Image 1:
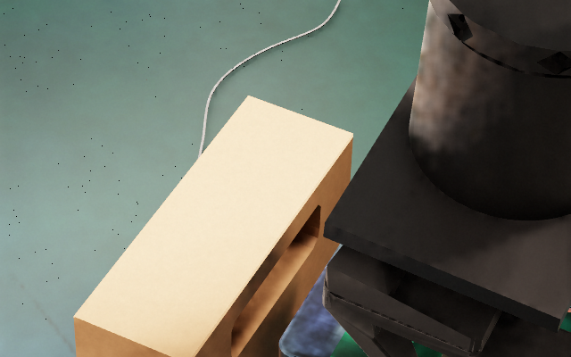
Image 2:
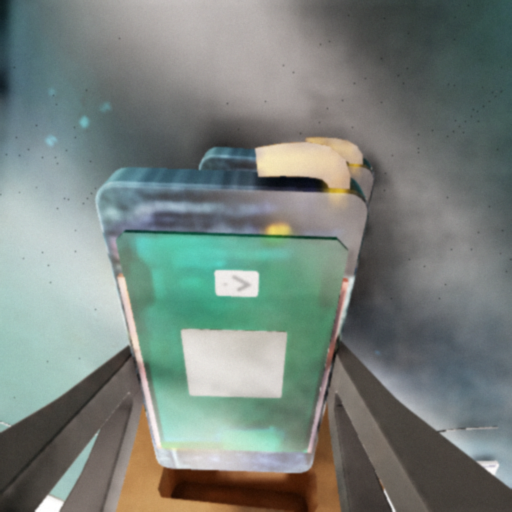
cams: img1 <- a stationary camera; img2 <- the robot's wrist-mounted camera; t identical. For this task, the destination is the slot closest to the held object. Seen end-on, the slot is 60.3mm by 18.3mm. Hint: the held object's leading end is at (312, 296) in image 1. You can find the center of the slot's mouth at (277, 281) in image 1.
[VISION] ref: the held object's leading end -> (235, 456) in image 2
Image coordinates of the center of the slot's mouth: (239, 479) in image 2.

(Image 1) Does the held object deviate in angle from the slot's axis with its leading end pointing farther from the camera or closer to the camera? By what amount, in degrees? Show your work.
If it were straight, the held object would be seen about 74° from end-on
It's seen about 74° from end-on
Its tail end leans 74 - 74 = 0°
=> 0°
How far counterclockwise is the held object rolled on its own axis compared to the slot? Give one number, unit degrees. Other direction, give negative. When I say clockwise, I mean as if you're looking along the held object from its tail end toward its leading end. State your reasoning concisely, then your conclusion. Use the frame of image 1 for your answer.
Across its leading end, its midline runs from (275, 355) to (348, 239)
Matched to the slot, that would run from (275, 352) to (348, 242)
So it's rolled about 3° counterclockwise
=> 3
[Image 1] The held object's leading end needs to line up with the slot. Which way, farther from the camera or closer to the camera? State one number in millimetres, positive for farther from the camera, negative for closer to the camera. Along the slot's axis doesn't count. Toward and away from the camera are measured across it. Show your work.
Image 1: leading end at (312, 296), slot at (277, 281)
Image 2: leading end at (235, 456), slot at (239, 479)
Let g be the gap along the axis, d the offset away from image 1's camera, and s the offset downward in image 1
s ≈ 0.2 mm
In image 1 it looks 12.0 mm out along the axis: 0.96 g + 0.3 d = 12.0
In image 2 it looks 7.3 mm out along the axis: 0.41 g + 0.75 d + 0.52 s = 7.3
Solving: g = 11.5 mm, d = 3.3 mm
=> -3.3
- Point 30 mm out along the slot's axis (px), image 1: (364, 315)
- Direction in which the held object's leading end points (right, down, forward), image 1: [-0.90, -0.33, 0.30]
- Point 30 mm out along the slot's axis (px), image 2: (240, 437)
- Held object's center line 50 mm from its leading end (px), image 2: (235, 369)
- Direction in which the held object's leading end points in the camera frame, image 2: [-0.03, 0.83, 0.56]
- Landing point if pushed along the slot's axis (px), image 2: (235, 471)
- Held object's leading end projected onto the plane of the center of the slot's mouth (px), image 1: (279, 283)
